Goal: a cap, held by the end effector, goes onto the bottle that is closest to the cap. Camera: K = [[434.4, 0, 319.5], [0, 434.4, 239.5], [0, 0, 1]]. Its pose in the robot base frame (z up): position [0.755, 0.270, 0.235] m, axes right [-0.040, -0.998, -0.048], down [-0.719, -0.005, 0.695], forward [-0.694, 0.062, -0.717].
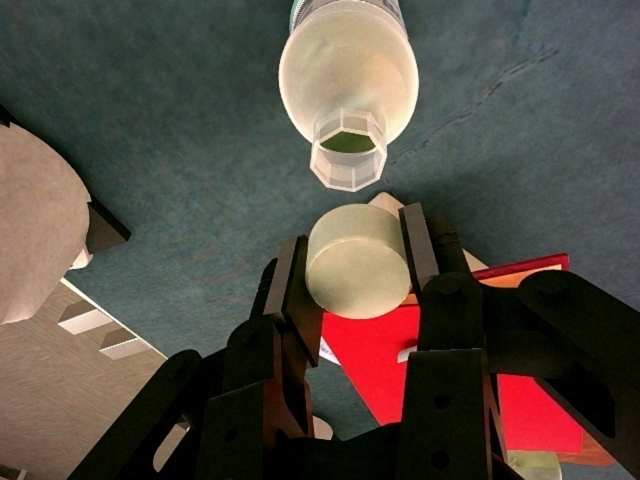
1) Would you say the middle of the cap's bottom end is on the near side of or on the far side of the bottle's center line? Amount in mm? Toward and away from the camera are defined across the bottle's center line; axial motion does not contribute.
14 mm to the far side
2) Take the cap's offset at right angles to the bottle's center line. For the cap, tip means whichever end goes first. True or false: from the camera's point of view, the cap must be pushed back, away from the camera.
False
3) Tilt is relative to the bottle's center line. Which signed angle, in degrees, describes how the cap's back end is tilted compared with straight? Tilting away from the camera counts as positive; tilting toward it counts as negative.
-10.4°
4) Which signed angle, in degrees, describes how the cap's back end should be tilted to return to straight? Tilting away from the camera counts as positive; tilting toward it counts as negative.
+10.4°
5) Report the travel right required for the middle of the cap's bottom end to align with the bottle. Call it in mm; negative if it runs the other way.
-3
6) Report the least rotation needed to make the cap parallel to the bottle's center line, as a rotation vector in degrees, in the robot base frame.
[0, -10, 0]
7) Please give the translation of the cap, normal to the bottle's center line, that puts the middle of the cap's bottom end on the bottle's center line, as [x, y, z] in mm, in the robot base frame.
[14.3, 3.4, 0.0]
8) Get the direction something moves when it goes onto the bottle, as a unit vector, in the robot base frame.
[0.00, 0.00, -1.00]
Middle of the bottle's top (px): [347, 161]
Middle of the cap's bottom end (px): [358, 247]
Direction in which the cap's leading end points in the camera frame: [0.06, -0.55, 0.83]
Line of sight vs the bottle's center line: 33.9°
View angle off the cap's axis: 34.7°
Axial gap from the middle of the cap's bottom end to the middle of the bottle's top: 27 mm
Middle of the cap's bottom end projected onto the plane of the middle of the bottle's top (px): [357, 195]
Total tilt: 10.4°
